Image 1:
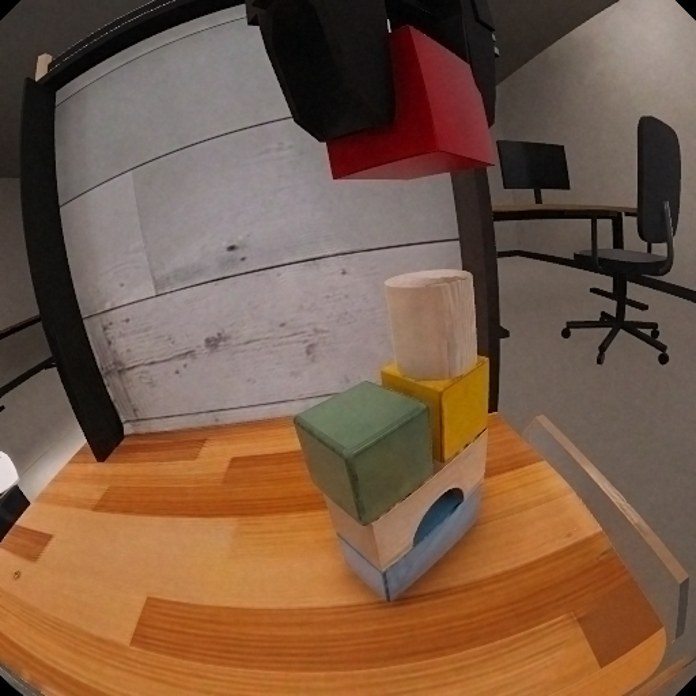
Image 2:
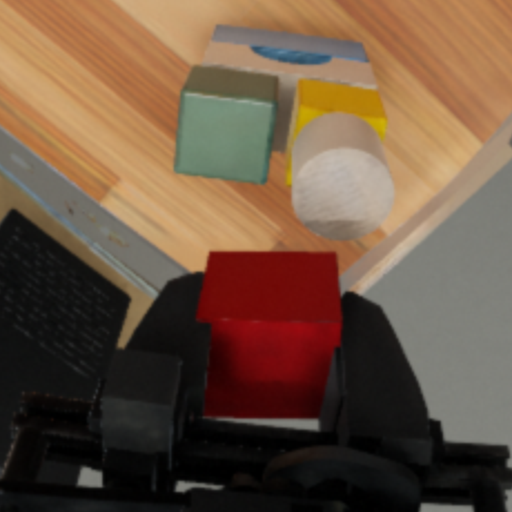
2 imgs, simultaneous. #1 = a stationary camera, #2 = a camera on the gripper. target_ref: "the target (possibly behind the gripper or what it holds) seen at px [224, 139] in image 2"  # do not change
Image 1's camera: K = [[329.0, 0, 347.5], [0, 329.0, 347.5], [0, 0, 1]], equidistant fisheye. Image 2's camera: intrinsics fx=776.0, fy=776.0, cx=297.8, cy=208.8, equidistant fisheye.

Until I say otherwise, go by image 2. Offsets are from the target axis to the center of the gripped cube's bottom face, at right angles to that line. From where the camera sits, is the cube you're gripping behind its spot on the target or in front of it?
Behind
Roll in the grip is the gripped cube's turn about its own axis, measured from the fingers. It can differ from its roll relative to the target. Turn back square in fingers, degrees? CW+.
+8°
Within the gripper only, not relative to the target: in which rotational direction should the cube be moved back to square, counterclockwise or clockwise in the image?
Clockwise
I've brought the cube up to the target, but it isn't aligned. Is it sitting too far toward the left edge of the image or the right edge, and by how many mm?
The right edge, 18.2 mm
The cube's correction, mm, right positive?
-18.2 mm
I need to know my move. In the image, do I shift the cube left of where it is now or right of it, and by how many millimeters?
Left of it, 18.2 mm
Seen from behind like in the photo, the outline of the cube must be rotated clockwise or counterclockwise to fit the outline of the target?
clockwise
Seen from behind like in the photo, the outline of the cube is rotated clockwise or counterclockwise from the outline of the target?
counterclockwise
